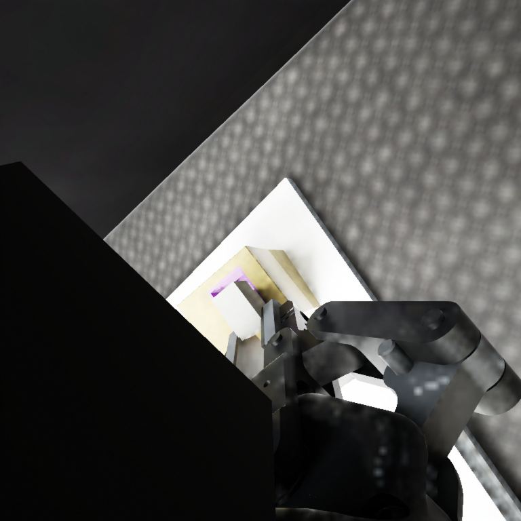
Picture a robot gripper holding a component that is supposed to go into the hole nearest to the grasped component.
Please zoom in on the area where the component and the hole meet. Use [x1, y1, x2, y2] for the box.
[190, 250, 350, 410]
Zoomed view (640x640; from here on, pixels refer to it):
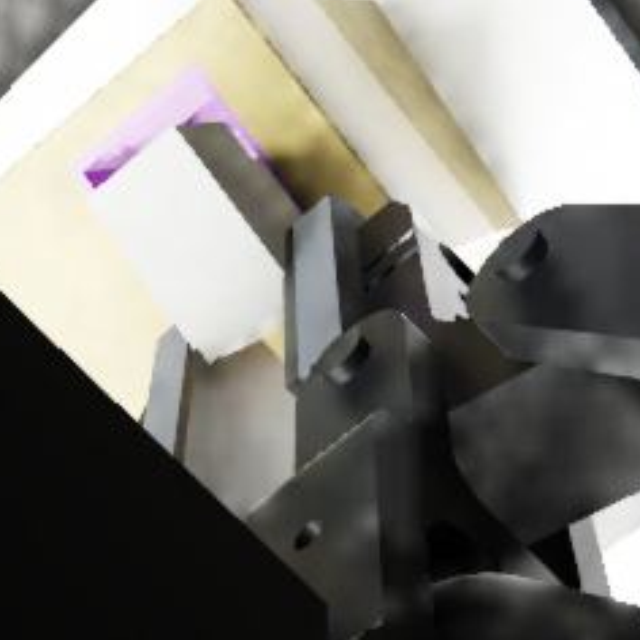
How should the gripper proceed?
Shift the component 2.4 mm toward the top of the picture and 7.1 mm away from the viewer. Then slide it straight in.
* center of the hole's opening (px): x=206, y=215
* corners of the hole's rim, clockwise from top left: x=81, y=172, x=195, y=74, x=337, y=260, x=218, y=357
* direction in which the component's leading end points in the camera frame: [0.29, 0.01, 0.96]
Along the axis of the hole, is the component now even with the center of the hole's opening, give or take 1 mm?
yes
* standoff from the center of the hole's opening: 0.7 mm
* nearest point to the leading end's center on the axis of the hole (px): x=204, y=216
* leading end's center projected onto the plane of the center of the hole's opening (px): x=268, y=223
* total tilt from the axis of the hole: 1 deg
